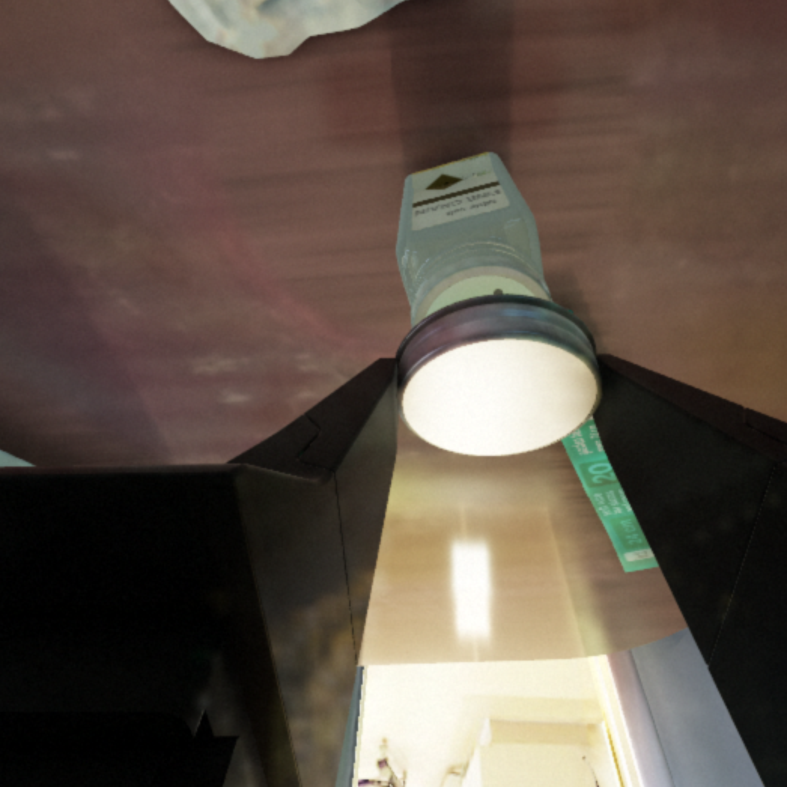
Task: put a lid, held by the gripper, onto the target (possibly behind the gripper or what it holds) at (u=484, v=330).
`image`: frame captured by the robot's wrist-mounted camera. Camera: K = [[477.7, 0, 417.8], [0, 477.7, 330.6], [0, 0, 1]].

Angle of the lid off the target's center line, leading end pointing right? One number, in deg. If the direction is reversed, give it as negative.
+3
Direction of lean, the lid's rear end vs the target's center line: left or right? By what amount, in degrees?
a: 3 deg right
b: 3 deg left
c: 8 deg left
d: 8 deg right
b
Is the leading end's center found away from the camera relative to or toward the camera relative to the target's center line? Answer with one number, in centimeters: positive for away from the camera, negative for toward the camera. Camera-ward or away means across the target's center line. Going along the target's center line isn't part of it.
-0.4
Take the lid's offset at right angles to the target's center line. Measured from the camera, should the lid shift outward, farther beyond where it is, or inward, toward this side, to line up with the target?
Outward
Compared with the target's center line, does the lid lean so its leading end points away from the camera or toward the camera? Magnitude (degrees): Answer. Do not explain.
toward, 12 deg
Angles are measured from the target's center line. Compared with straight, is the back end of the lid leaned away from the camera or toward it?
Away from the camera
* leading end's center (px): (493, 367)
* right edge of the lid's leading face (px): (595, 352)
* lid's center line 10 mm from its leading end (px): (497, 403)
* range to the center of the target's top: 13.0 cm
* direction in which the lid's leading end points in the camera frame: [0.02, -0.71, 0.70]
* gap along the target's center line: 2.2 cm
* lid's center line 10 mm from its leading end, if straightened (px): (498, 396)
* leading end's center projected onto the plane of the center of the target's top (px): (482, 317)
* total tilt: 12 deg
